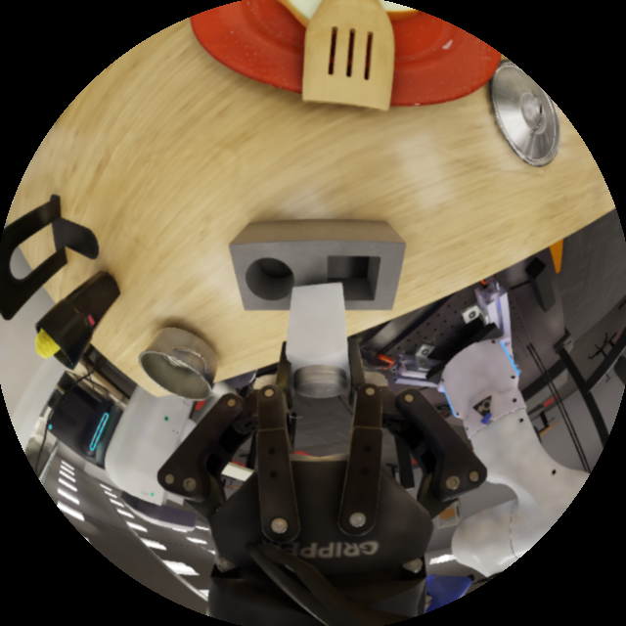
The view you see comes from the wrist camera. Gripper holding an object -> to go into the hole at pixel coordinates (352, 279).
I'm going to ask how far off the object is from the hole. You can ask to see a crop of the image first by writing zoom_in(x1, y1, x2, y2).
zoom_in(240, 210, 440, 410)
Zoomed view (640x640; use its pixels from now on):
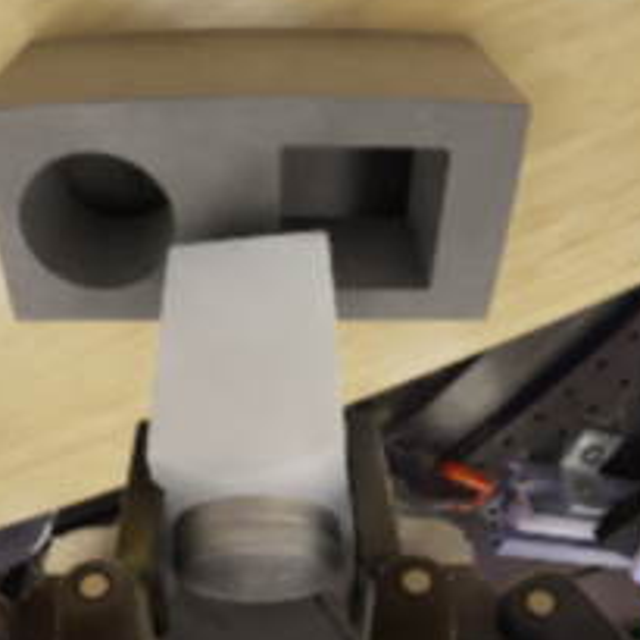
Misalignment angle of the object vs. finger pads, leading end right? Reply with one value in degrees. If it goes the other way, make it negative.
1
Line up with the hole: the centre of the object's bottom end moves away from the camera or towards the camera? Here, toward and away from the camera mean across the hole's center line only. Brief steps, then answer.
Leading end at (258, 291), hole at (361, 222)
Gap along the axis ≈ 9.4 mm
Pushed straight in, it lands at (258, 267)
Its miss has a component of 34.7 px away from the camera
Scale that way ≈ 3.61 px/mm
Offset = 34.7 / 3.61 = 9.6 mm
Final answer: Towards
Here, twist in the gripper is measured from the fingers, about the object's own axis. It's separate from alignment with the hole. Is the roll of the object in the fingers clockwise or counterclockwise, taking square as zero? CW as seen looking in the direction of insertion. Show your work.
Across its leading end, its midline runs from (185, 298) to (332, 284)
Square in the fingers, that would run from (184, 292) to (332, 290)
So it's rolled about 7° counterclockwise
Final answer: Counterclockwise
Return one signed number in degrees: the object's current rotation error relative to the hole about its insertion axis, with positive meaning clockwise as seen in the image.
-8
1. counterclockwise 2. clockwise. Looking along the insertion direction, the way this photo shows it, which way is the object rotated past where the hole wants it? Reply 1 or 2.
1
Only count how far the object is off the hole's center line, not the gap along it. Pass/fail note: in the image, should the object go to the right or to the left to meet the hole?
To the right
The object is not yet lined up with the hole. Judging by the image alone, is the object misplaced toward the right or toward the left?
Toward the left
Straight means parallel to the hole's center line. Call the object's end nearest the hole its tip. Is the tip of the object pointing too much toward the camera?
Yes
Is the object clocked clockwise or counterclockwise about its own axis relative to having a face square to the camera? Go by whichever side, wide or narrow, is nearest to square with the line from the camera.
Counterclockwise
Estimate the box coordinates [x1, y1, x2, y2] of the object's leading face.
[167, 228, 337, 344]
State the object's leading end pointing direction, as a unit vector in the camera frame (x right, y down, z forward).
[0.02, -0.78, 0.63]
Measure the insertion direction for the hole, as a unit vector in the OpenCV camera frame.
[0.03, -0.64, 0.77]
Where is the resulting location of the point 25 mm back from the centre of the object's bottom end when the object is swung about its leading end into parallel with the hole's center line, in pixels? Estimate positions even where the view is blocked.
(257, 366)
